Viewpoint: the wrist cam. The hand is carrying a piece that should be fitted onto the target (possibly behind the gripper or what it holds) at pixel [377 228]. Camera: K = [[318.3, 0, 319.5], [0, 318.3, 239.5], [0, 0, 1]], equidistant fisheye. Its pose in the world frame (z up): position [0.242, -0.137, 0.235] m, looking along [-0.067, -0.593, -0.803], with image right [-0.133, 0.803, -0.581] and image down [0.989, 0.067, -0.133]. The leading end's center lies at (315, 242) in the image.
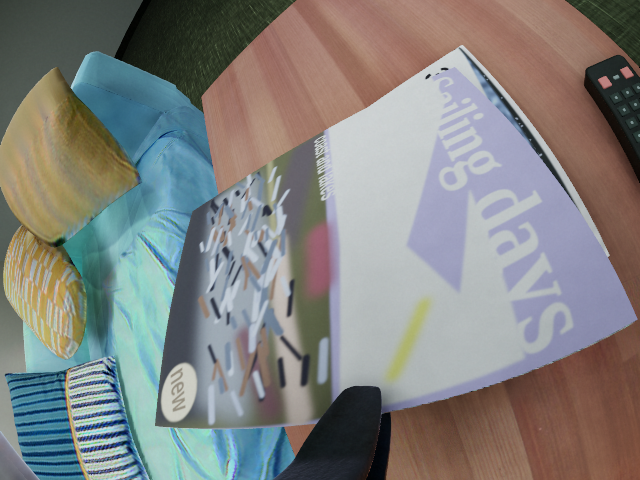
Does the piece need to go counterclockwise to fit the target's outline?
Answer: Yes

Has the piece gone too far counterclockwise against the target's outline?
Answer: No

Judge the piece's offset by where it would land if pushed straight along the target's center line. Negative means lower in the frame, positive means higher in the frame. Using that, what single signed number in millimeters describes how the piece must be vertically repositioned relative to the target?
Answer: +20.4 mm

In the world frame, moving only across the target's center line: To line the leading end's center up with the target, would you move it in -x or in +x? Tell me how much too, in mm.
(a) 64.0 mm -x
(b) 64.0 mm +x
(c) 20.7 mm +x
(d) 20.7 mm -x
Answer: d

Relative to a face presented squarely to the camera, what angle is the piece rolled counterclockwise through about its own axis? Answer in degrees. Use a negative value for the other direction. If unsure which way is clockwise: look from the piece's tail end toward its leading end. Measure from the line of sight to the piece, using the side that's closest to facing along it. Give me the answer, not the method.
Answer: -32

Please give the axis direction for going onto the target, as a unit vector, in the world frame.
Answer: [0.00, 0.00, -1.00]

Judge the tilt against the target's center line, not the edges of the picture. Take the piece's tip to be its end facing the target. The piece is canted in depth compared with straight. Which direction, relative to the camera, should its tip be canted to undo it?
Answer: Away from the camera

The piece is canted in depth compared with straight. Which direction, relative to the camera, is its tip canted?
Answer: Toward the camera

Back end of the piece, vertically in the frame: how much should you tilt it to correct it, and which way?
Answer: 22°, down

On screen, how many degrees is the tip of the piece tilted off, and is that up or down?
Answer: 22°, down

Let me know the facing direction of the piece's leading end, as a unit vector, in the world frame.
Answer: [0.39, 0.04, -0.92]

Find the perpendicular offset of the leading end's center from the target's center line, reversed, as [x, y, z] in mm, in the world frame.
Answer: [-20.7, 0.4, 0.0]
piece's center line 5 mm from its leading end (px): (310, 238)
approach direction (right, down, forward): [0.58, 0.13, 0.80]
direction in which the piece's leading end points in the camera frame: [0.52, 0.51, 0.69]
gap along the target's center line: 76.3 mm
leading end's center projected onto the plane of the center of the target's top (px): (373, 254)
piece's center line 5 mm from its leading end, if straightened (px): (310, 241)
